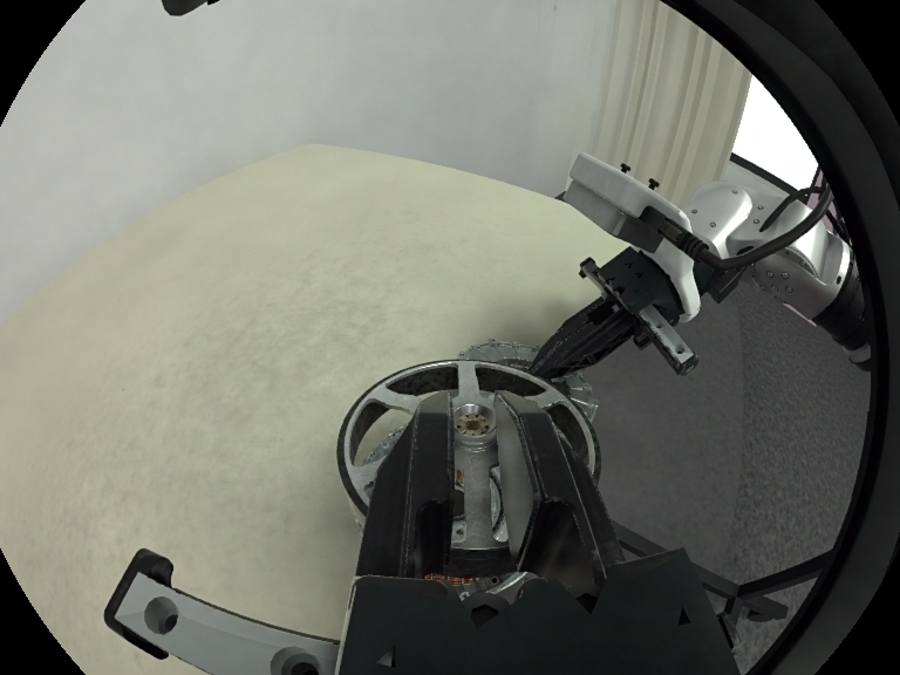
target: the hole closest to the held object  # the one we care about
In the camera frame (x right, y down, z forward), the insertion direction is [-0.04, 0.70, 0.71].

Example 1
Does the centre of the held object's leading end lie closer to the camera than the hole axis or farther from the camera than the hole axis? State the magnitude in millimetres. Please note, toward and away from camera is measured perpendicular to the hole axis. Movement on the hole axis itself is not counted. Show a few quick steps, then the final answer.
Bottom at (466, 480), hole at (454, 501)
Gap along the axis ≈ 35.0 mm
Pushed straight in, it lands at (459, 506)
Its miss has a component of 4.0 px closer to the camera
Scale that way ≈ 2.0 px/mm
Offset = 4.0 / 2.0 = 2.0 mm
Final answer: Closer, 2.0 mm
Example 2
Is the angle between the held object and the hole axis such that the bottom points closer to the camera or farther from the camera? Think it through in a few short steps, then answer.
If it were straight, the held object would be seen about 21° from end-on
It's seen about 35° from end-on
Its back end leans 35 - 21 = 14° farther from the camera, so its bottom points closer to the camera
Final answer: Closer
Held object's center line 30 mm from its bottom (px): (472, 424)
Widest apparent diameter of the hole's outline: 32 px
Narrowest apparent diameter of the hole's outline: 30 px
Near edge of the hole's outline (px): (451, 516)
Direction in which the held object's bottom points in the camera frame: [-0.03, 0.86, 0.51]
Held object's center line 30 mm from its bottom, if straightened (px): (474, 444)
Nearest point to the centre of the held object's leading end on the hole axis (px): (459, 474)
